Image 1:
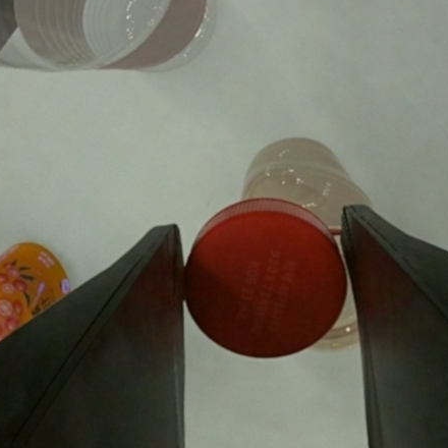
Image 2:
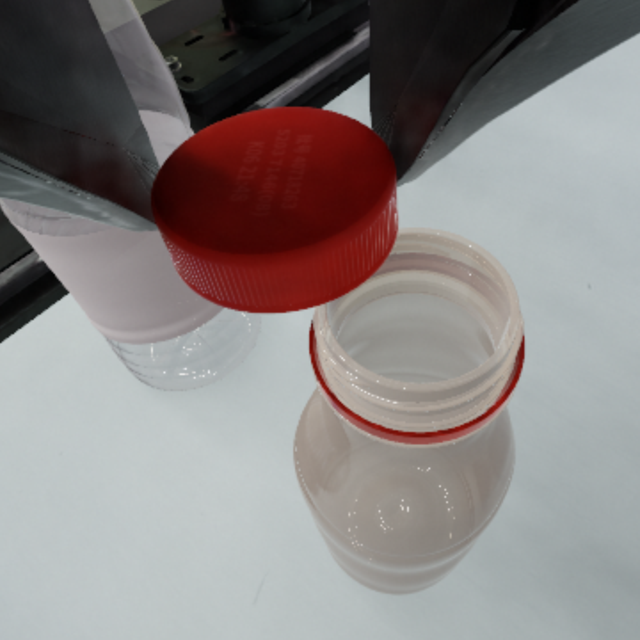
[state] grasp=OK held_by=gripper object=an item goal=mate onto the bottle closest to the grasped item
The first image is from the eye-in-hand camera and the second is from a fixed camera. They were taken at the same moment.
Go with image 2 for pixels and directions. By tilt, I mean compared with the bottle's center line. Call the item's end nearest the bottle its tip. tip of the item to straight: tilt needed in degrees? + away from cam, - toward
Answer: +4°
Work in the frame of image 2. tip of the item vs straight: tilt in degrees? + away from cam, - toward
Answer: -4°
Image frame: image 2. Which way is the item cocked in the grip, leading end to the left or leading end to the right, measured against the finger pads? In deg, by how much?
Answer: 0°
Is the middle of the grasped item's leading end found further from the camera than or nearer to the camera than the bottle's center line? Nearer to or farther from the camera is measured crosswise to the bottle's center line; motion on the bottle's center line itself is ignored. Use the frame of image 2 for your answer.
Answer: Further
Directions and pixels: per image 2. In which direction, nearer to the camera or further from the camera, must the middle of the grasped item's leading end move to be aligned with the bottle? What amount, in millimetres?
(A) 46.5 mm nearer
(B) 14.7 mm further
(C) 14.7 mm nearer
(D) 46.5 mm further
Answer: C
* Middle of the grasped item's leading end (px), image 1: x=265, y=272
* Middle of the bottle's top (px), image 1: x=335, y=309
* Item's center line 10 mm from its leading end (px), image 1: x=265, y=290
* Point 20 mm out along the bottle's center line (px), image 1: x=347, y=352
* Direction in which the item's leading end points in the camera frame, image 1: [-0.07, -0.32, 0.95]
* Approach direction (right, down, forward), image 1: [-0.07, -0.38, 0.92]
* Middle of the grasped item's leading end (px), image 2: x=285, y=224
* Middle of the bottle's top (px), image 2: x=417, y=299
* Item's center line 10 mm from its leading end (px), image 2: x=274, y=179
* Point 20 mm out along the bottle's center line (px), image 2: x=423, y=216
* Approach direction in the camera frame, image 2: [0.05, 0.59, 0.81]
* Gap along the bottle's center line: 6.2 mm
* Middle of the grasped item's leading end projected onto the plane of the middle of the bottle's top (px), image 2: x=290, y=247
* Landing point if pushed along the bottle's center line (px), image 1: x=265, y=261
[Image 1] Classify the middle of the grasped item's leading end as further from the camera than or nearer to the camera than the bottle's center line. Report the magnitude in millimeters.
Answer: 19.3 mm nearer
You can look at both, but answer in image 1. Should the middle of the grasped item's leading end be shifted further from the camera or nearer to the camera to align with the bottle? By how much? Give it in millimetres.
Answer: 19.3 mm further
